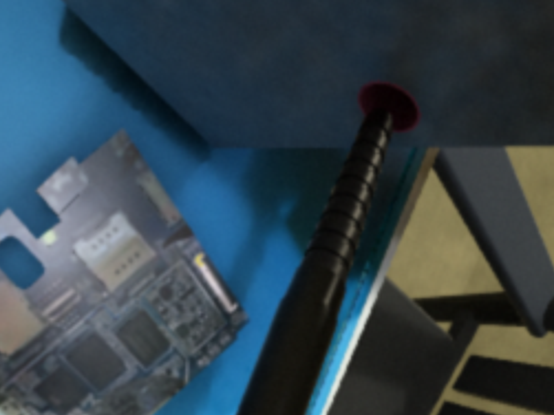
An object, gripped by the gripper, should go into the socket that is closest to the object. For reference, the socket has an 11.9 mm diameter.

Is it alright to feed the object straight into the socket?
Not yet. Swing the object's rear end 15.3° away from the viewer, pivoting on its leading end. Shift the object 2 mm toward the viewer. Then slide it straight in.
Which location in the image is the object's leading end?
(380, 120)
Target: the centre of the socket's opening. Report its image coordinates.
(388, 108)
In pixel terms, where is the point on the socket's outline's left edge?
(360, 94)
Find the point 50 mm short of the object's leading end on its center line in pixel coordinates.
(295, 348)
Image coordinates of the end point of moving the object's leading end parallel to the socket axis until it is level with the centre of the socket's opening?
(382, 113)
